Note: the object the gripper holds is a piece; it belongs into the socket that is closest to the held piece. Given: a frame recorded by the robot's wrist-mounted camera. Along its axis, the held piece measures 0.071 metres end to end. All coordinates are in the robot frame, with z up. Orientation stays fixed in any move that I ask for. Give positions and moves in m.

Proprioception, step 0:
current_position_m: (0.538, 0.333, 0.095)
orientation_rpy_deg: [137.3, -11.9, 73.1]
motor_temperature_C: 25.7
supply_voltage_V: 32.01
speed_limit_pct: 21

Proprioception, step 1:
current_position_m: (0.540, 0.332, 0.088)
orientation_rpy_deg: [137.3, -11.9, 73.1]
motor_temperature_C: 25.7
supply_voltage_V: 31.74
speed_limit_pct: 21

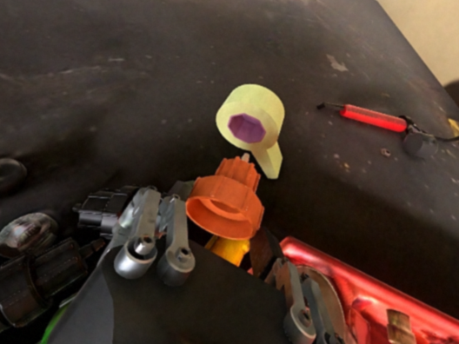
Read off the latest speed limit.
21%
